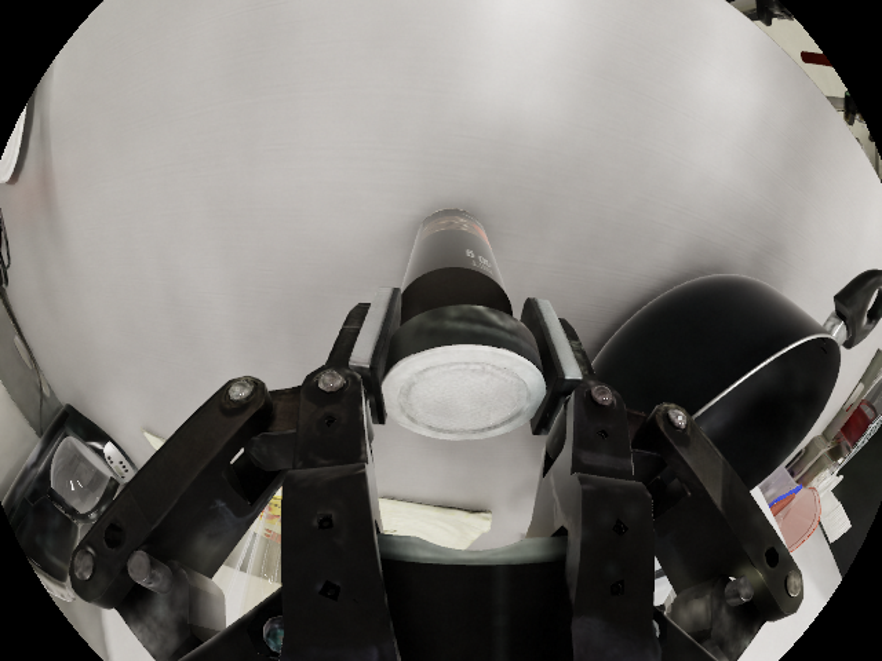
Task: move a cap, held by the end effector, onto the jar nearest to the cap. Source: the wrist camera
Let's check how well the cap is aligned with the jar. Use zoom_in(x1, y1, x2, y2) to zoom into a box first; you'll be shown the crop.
zoom_in(300, 150, 630, 480)
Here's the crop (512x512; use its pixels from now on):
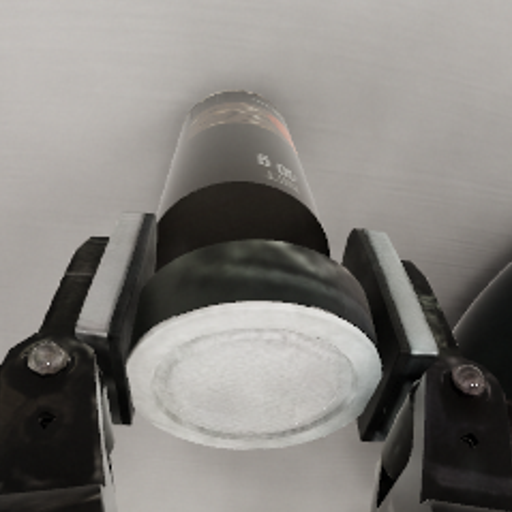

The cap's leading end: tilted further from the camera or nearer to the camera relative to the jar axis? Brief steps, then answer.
Leading end at (251, 330)
10 mm back along its center line: (252, 378)
If it were straight, that would be at (253, 370)
The difference has a component of 9.0 px further from the camera
At about 4.53 px/mm, that's 9.0 / 4.53 = 2.0 mm
Its back end leans asin(2.0 / 10) = 12° that way, so its leading end points nearer to the camera
Final answer: Nearer

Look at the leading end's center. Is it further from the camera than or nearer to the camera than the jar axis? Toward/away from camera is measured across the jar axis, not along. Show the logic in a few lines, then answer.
Leading end at (251, 330), jar at (238, 266)
Gap along the axis ≈ 26.3 mm
Pushed straight on, it lands at (247, 252)
Its miss has a component of 14.3 px nearer to the camera
Scale that way ≈ 3.95 px/mm
Offset = 14.3 / 3.95 = 3.6 mm
Final answer: Nearer

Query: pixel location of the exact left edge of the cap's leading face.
(135, 332)

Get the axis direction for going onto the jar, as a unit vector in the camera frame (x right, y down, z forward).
[0.02, -0.55, 0.83]

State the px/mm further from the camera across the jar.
3.9
